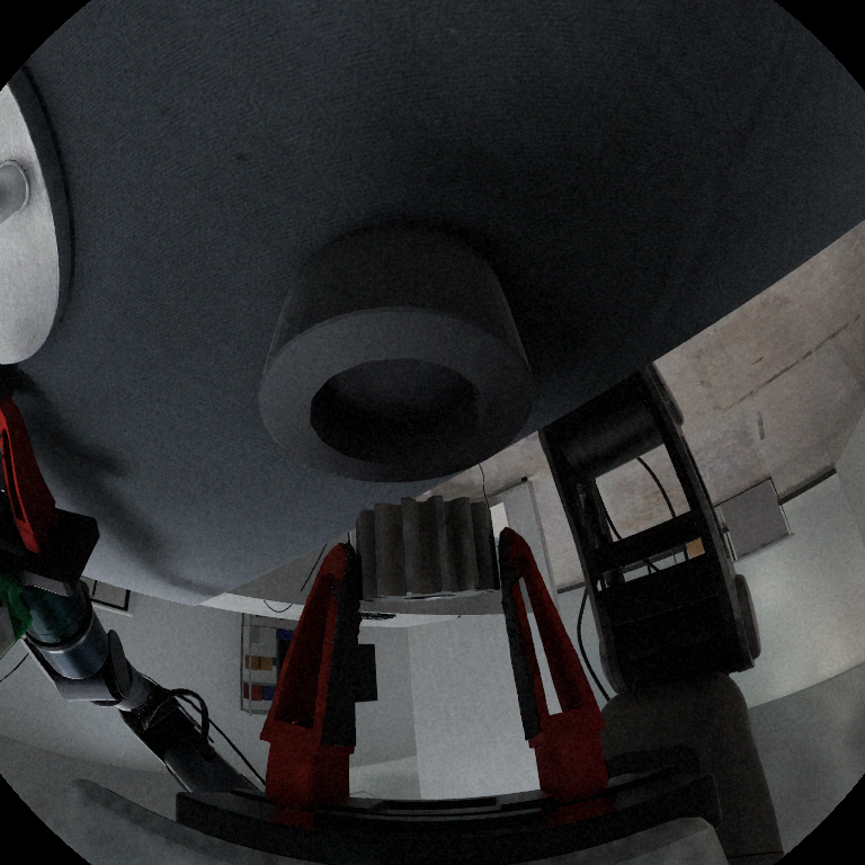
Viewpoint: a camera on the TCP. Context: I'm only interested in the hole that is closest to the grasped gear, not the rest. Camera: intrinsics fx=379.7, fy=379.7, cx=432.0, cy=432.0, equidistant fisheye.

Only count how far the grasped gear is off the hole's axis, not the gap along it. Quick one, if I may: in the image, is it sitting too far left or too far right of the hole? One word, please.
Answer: right
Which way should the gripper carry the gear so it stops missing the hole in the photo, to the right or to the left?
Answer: It should carry it to the left.
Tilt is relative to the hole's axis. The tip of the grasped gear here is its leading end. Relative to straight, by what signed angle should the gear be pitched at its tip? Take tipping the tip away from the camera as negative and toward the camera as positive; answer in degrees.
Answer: -5.9°
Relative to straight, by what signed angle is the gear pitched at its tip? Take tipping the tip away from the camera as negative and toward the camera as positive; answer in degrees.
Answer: +5.9°
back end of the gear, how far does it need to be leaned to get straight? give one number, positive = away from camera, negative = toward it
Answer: -5.9°
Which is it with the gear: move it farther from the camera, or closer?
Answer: Move it closer to the camera, 36 mm.
